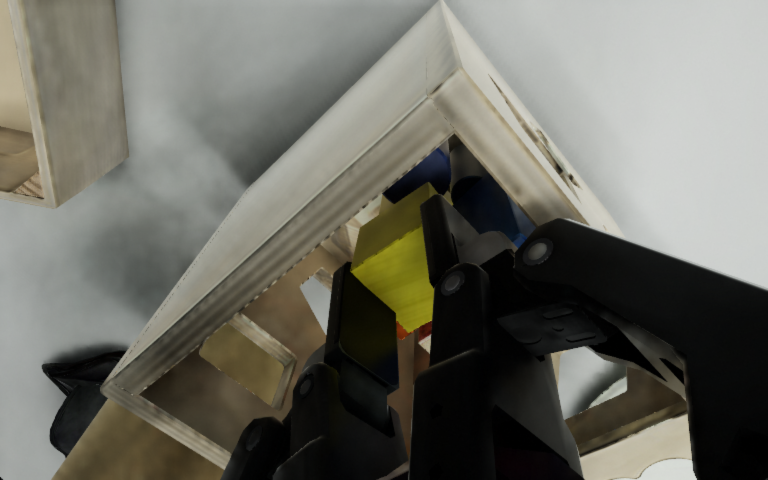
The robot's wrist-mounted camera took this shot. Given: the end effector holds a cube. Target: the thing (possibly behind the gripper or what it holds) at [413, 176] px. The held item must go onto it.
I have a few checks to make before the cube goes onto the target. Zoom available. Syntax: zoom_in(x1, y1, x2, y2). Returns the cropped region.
zoom_in(260, 110, 490, 340)
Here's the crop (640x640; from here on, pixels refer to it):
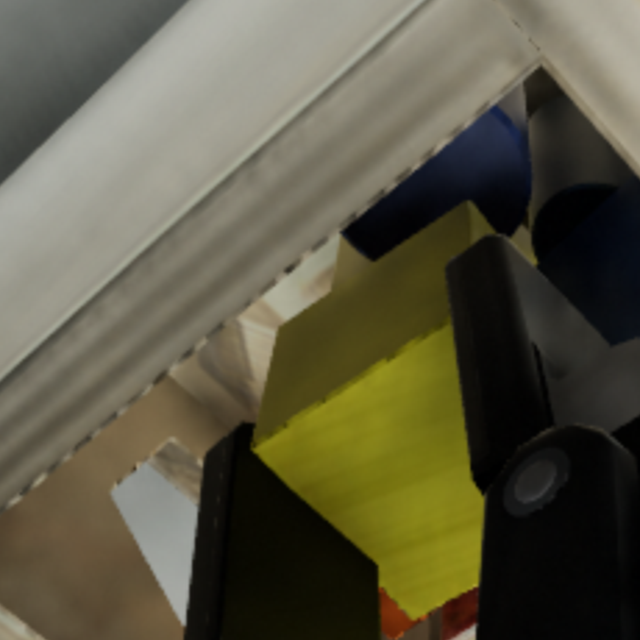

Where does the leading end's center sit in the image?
x=440, y=349

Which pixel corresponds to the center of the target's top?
x=426, y=185

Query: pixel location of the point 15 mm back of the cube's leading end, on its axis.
x=440, y=413

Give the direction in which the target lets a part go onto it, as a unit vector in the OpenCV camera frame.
[0.08, -0.52, 0.85]

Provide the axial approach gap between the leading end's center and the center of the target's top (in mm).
26.7

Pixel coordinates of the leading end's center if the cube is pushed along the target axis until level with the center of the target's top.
x=443, y=252

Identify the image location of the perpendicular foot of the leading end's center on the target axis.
x=420, y=275

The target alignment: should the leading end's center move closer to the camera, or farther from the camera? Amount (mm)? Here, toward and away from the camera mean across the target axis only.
10.1 mm closer

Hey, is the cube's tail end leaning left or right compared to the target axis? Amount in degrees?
1° right
